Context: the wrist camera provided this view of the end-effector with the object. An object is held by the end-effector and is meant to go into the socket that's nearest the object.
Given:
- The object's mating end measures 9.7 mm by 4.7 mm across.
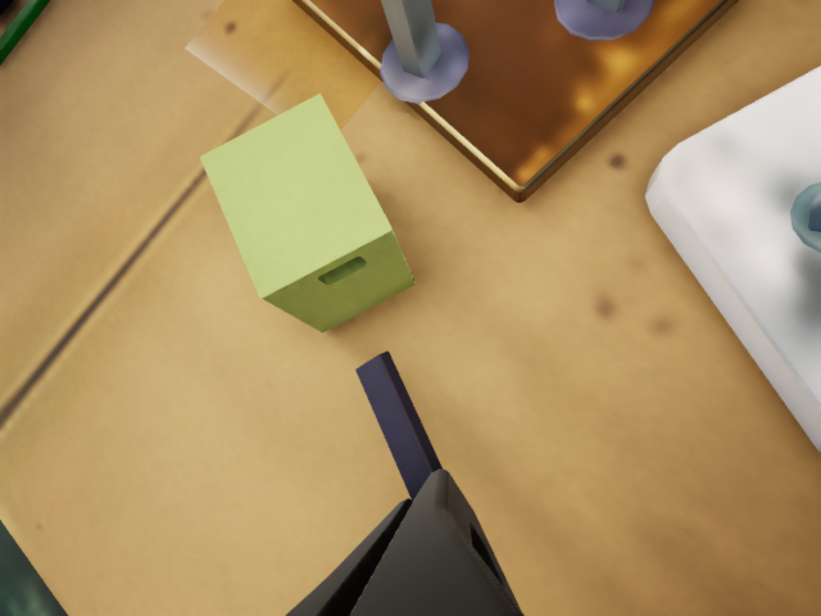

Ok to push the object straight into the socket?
Not yet. Twist the object 29° clockwise, as seen from its back end. Move the object 0.35 cm to the right and 0.28 cm away from the viewer. Then push it straight in.
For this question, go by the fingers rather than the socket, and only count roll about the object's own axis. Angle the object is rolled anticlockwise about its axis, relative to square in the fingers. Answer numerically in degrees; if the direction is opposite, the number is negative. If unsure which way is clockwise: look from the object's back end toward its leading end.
19
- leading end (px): (371, 359)
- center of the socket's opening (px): (343, 271)
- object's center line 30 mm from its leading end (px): (422, 471)
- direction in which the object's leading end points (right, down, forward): [-0.43, -0.86, 0.28]
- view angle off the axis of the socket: 67°
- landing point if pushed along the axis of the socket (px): (330, 272)
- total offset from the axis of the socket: 0.45 cm
